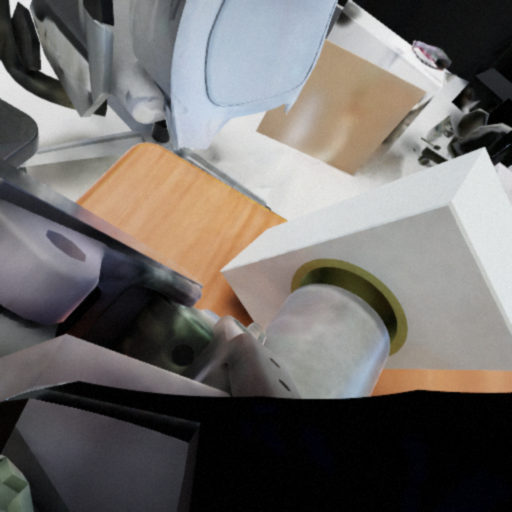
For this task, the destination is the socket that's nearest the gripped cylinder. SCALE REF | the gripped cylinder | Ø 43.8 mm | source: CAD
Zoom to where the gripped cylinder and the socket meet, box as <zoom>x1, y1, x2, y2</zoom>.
<zoom>240, 200, 470, 430</zoom>
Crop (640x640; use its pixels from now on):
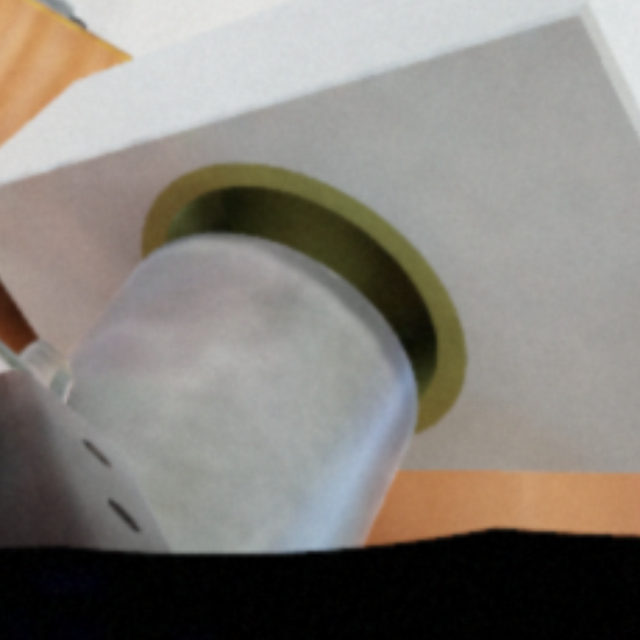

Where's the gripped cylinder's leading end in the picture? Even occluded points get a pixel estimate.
(260, 365)

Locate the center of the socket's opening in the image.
(290, 309)

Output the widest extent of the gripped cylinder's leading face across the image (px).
324

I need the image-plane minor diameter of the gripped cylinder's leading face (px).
218

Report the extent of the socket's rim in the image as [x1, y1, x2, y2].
[162, 186, 437, 423]

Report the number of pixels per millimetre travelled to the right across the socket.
6.8

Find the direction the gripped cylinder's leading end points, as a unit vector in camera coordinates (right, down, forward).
[0.52, -0.48, 0.71]

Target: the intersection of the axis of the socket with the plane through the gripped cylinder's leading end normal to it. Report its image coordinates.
(245, 372)

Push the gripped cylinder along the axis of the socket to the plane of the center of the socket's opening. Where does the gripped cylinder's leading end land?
(304, 301)

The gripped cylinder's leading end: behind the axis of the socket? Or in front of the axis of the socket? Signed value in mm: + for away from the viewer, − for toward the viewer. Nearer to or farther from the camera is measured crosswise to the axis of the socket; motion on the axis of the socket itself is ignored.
-3.3

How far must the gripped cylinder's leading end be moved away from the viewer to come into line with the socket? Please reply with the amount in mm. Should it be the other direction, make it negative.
+3.3

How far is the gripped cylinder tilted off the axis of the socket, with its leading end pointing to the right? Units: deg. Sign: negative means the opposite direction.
-2

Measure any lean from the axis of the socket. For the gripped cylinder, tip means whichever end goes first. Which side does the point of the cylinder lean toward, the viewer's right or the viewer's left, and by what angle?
The viewer's left, 2°

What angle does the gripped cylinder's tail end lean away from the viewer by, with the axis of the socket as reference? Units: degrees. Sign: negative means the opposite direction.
-6

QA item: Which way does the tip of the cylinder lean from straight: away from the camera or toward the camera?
The tip leans 6° away from the camera.
